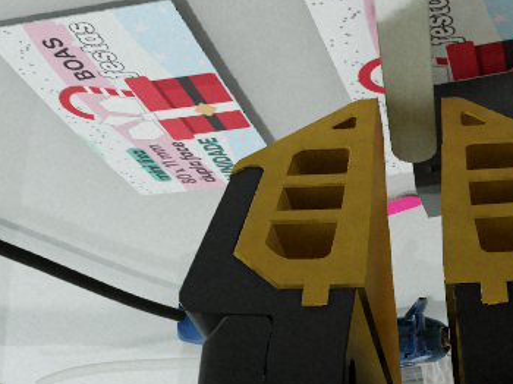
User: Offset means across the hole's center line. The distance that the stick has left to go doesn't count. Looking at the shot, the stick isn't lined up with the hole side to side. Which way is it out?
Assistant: Left

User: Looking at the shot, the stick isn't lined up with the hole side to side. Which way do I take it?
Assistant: Right

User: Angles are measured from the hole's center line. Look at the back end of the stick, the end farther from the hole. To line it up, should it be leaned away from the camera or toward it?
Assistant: Toward it

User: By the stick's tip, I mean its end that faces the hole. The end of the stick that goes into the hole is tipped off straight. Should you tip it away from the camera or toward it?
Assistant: away

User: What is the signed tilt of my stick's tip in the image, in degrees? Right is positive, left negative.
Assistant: -10°

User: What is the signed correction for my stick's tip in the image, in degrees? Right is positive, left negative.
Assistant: 10°

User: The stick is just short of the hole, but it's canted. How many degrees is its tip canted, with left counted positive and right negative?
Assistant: +10°
